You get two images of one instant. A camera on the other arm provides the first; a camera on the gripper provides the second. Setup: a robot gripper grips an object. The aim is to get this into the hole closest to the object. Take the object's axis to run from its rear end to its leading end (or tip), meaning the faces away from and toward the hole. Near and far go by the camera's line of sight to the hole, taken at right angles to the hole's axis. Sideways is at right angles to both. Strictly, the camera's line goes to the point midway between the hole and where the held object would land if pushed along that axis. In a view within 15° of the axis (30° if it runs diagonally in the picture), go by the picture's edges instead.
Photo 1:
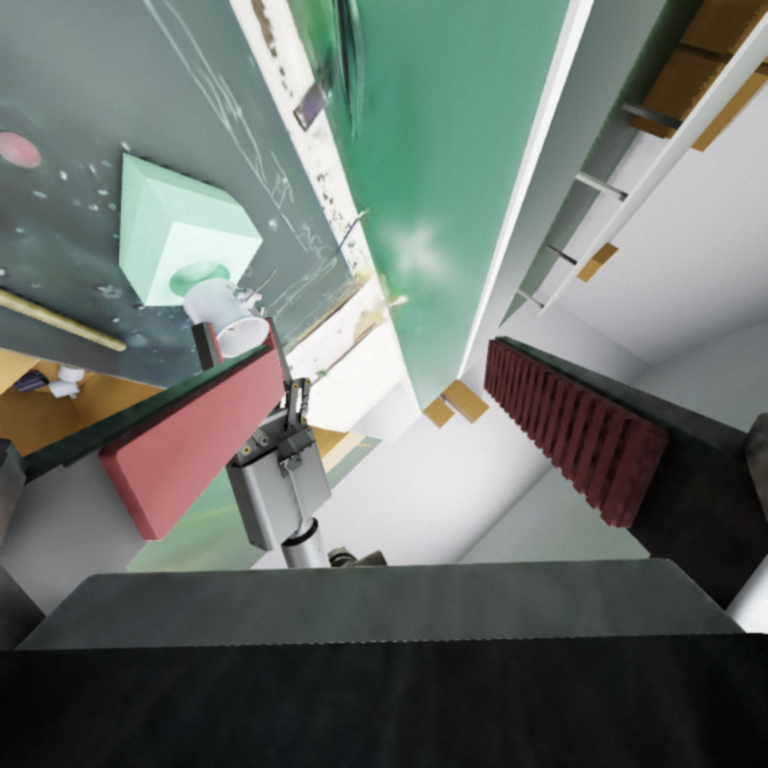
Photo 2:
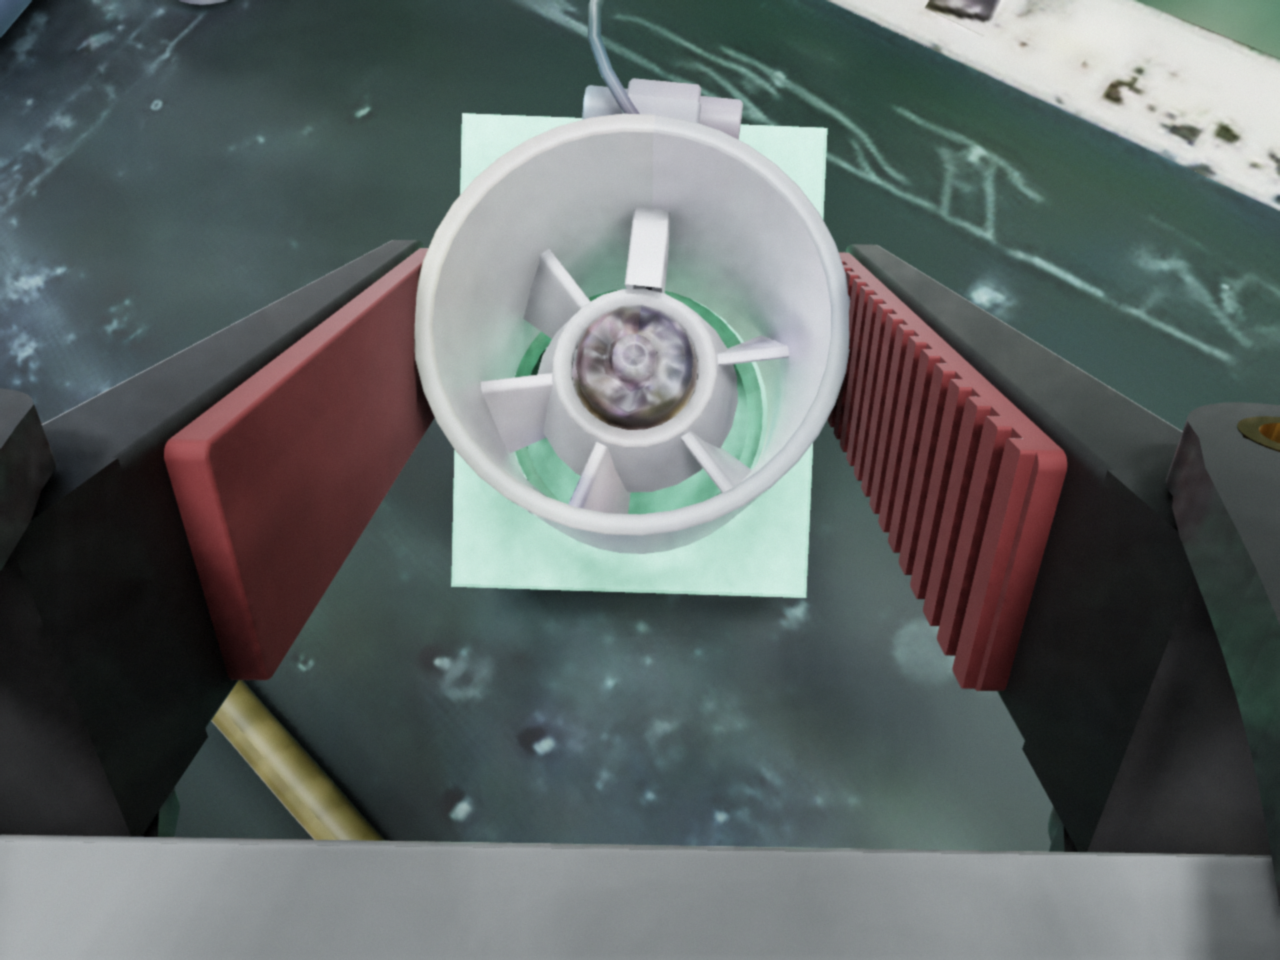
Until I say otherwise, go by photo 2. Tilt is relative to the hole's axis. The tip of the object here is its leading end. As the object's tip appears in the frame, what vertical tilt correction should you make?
Tip tilted up
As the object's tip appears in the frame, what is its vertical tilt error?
Tip tilted down
